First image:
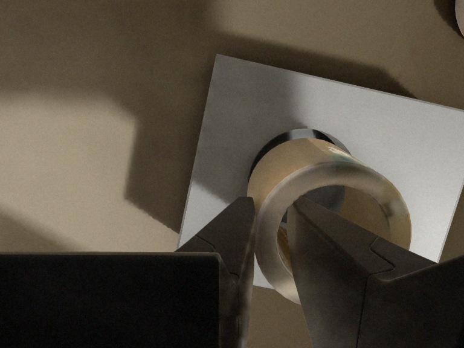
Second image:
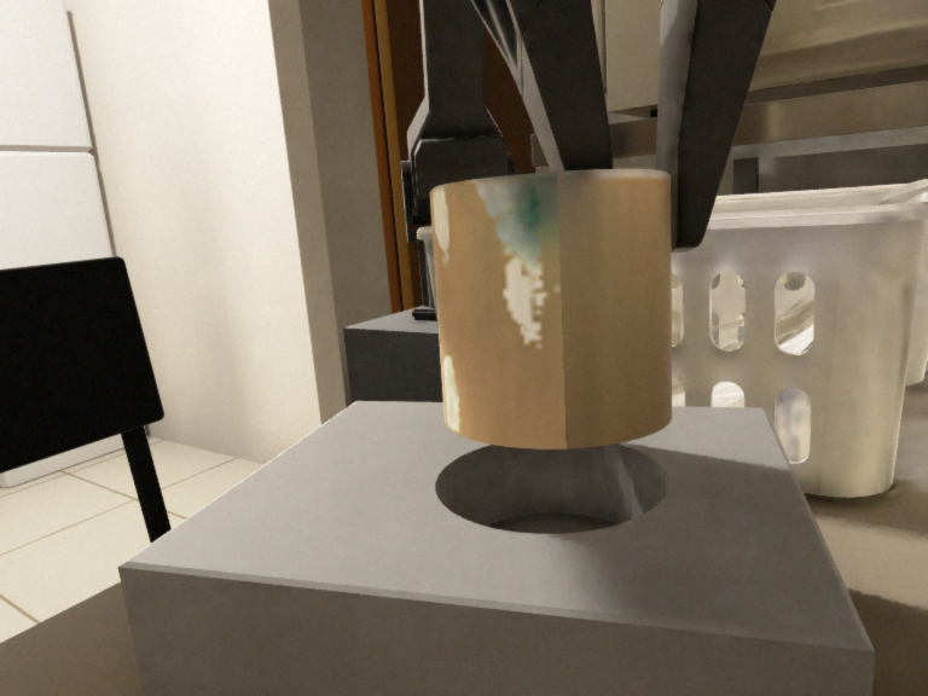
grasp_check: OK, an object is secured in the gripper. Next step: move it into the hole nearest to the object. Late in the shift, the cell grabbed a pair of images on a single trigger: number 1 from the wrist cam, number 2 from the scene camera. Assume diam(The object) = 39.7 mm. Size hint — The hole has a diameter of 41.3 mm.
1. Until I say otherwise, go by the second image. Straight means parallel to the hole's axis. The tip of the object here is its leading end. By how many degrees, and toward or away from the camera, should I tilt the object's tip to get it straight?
3 degrees, away from the camera.
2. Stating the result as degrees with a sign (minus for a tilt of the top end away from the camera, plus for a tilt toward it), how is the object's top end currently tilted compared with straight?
-3°
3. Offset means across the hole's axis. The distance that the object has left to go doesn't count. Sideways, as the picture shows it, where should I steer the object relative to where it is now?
Further left
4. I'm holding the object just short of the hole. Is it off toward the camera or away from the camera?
It's off away from the camera.
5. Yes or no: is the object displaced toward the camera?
No
